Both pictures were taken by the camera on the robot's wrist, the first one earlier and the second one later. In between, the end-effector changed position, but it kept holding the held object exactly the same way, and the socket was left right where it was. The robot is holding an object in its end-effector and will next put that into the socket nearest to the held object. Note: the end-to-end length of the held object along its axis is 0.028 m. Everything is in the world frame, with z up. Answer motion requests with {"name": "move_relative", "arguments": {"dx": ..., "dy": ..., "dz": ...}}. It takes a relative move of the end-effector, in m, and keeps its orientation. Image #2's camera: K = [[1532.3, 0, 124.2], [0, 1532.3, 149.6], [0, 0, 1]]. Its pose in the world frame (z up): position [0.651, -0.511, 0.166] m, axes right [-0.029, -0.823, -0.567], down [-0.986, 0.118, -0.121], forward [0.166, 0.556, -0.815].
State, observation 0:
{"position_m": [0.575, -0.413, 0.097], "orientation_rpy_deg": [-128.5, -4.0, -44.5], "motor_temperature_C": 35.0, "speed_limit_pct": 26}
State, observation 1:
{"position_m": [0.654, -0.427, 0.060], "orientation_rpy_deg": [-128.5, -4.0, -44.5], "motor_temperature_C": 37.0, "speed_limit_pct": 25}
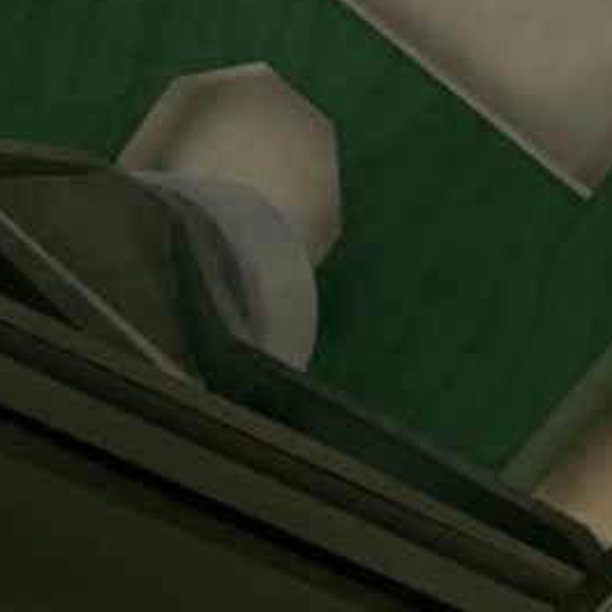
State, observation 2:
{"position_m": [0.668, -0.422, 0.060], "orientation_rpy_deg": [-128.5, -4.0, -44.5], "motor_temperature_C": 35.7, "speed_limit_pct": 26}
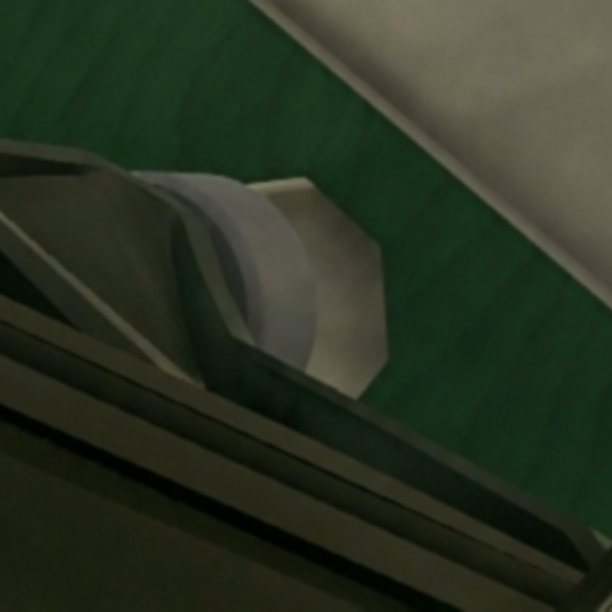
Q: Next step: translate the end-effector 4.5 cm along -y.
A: {"name": "move_relative", "arguments": {"dx": 0.000, "dy": -0.045, "dz": 0.000}}

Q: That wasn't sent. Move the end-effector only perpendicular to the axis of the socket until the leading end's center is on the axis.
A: {"name": "move_relative", "arguments": {"dx": 0.000, "dy": 0.004, "dz": 0.000}}

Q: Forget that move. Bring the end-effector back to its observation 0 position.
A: {"name": "move_relative", "arguments": {"dx": -0.093, "dy": 0.009, "dz": 0.037}}
